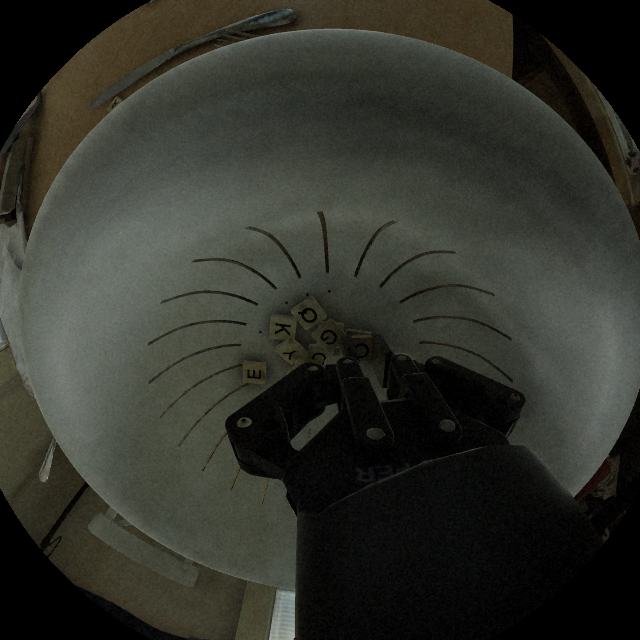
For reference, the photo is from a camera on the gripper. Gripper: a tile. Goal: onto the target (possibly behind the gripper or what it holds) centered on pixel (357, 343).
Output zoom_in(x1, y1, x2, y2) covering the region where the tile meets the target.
zoom_in(300, 280, 400, 380)
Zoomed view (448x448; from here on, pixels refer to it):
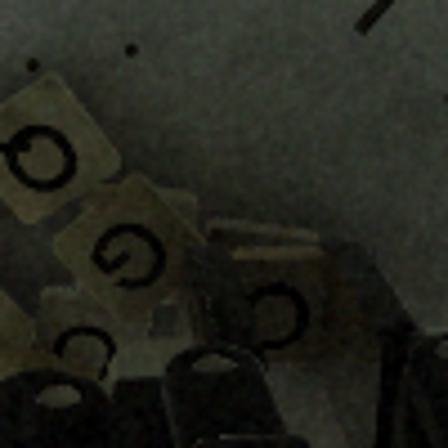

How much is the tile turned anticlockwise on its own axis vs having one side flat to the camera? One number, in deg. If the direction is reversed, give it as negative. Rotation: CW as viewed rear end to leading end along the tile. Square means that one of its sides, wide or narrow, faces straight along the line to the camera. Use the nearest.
-21.8

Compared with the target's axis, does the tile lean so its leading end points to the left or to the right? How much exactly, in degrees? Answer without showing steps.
left, 5.0°

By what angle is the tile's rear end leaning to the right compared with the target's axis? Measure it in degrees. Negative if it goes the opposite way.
5.0
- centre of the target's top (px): [256, 286]
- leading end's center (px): [268, 301]
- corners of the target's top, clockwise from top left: [208, 225], [324, 241], [300, 343], [189, 329]
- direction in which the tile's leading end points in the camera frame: [-0.02, -0.33, 0.94]
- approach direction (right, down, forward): [0.06, -0.36, 0.93]
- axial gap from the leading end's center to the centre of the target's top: 7 mm
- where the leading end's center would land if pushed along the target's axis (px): [264, 282]
